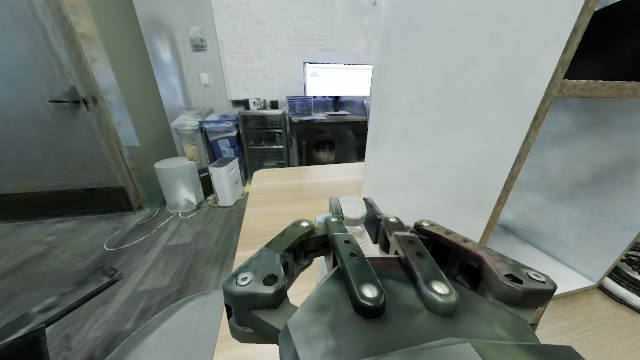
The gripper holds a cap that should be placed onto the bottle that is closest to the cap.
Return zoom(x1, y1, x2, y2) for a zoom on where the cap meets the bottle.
zoom(300, 160, 400, 260)
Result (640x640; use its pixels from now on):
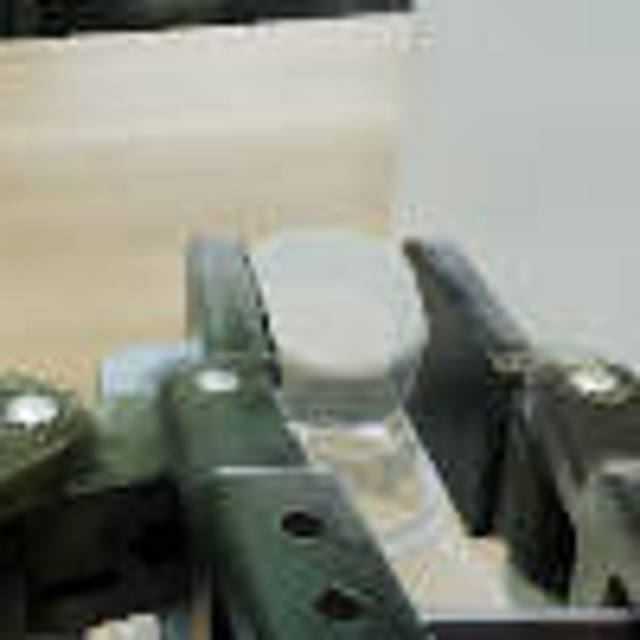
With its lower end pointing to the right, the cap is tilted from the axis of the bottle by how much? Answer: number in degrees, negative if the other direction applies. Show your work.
Lower end at [322, 349]
10 mm back along its center line: [332, 299]
If it were straight, that would be at [327, 285]
The difference has a component of 6.0 px to the right
At about 7.9 px/mm, that's 6.0 / 7.9 = 0.8 mm
Its tail end leans asin(0.8 / 10) = 5° that way, so its lower end points to the left
So: -5
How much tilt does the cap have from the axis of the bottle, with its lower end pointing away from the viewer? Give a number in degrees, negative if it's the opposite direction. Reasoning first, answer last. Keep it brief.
If it were straight, the cap would be seen about 56° from end-on
It's seen about 40° from end-on
Its tail end leans 56 - 40 = 16° toward the viewer, so its lower end points away from the viewer
So: 16
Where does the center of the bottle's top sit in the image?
[347, 413]
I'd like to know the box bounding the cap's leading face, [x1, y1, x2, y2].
[227, 279, 418, 429]
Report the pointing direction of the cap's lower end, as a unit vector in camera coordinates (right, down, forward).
[-0.03, 0.76, 0.65]
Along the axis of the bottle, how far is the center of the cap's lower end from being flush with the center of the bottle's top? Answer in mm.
11.5 mm
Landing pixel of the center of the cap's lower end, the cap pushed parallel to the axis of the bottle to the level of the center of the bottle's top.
[315, 420]
